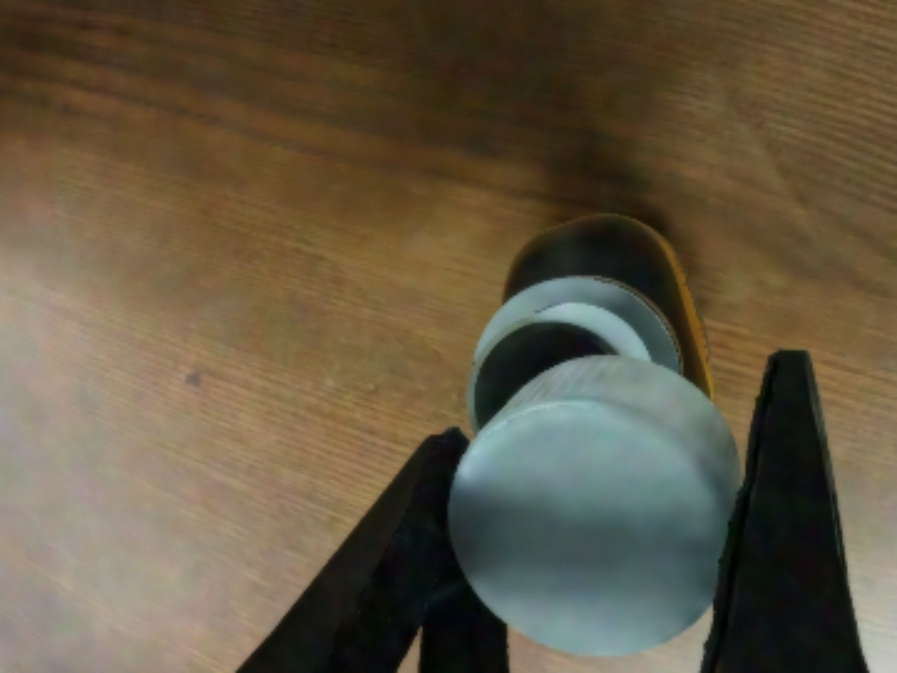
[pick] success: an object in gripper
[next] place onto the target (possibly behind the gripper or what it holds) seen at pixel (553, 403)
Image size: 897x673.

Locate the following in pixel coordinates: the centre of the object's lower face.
(613, 478)

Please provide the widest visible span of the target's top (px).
181 px

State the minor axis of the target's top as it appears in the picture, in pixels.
172 px

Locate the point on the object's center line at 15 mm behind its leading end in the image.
(586, 534)

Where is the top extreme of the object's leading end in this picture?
(611, 353)

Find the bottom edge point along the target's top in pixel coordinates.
(553, 491)

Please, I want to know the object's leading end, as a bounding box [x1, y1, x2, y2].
[491, 354, 741, 588]

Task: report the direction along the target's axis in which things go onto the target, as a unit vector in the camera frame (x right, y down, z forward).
[0.18, -0.08, 0.98]

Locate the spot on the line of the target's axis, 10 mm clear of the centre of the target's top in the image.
(535, 420)

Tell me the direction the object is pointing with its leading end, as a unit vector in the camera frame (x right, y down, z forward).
[0.24, -0.19, 0.95]

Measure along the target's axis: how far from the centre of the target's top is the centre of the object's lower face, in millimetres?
4 mm

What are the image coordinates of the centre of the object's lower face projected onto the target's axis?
(545, 410)

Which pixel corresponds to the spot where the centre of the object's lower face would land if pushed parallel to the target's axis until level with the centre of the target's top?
(617, 468)

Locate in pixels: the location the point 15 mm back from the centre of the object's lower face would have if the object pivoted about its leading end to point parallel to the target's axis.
(594, 518)

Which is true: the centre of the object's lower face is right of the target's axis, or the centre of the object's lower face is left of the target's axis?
right

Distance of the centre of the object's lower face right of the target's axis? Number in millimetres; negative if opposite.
8

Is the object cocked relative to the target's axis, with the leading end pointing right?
yes

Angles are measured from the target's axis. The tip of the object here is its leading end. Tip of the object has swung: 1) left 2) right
2

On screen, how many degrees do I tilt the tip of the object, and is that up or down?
7°, down

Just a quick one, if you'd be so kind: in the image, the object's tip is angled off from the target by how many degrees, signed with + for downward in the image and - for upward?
-7°

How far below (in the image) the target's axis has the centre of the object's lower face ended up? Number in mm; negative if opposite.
8

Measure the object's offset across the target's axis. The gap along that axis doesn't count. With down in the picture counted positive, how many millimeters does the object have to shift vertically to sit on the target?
-8 mm
